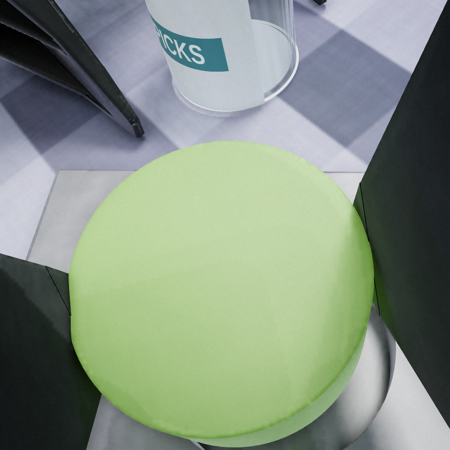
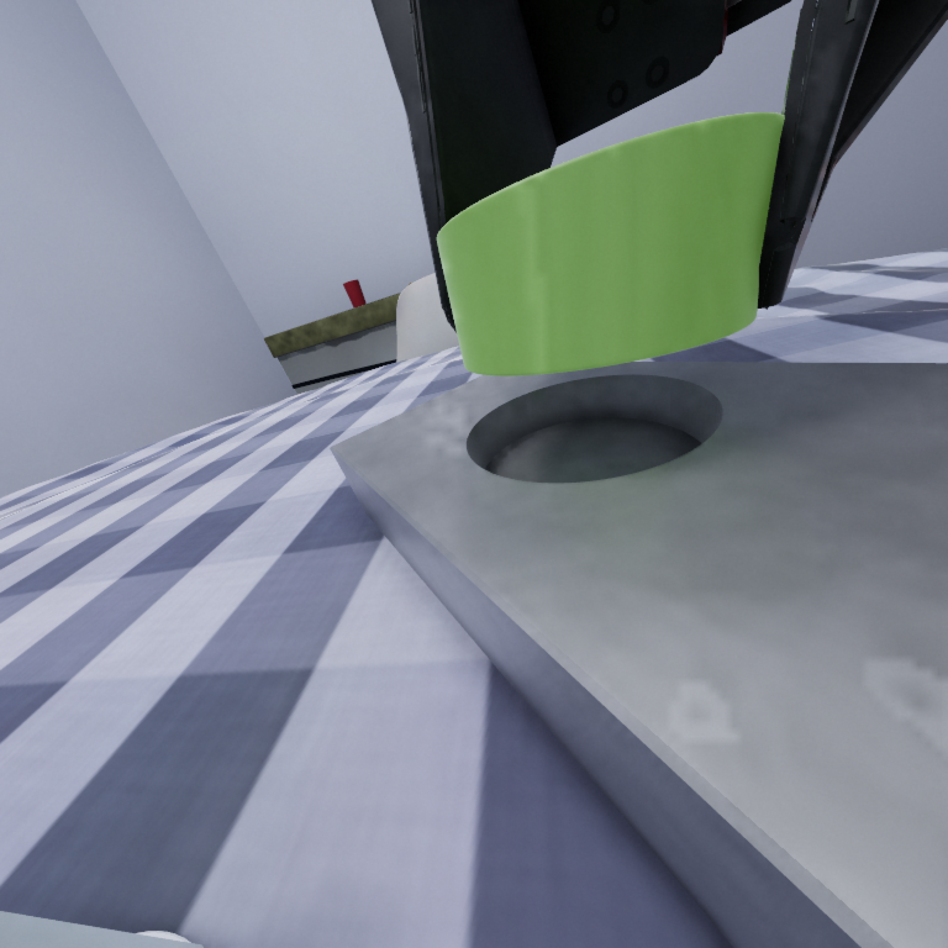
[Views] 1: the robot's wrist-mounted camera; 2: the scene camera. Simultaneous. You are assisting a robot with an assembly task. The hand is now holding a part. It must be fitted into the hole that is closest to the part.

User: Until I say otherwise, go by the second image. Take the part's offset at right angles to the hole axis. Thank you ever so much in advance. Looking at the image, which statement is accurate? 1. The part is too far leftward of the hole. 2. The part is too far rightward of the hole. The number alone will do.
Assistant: 2

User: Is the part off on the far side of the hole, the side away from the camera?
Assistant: No

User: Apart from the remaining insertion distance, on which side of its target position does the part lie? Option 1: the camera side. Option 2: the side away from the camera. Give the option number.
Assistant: 1

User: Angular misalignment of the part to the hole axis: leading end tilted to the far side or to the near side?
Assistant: Near side

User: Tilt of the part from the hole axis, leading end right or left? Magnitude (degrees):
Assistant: Left, 3°

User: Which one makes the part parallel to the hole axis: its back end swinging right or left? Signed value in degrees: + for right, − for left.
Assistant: -3
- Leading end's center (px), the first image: (235, 309)
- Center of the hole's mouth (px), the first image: (268, 337)
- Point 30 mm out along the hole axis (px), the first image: (249, 282)
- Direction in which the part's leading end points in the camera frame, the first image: [0.19, 0.43, 0.88]
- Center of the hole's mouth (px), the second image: (577, 416)
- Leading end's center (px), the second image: (588, 339)
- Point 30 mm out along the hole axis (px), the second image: (560, 268)
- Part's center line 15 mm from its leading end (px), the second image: (584, 248)
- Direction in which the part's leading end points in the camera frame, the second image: [0.21, 0.86, 0.46]
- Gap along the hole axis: 16.9 mm
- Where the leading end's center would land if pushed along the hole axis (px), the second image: (595, 418)
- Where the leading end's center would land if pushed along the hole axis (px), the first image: (247, 336)
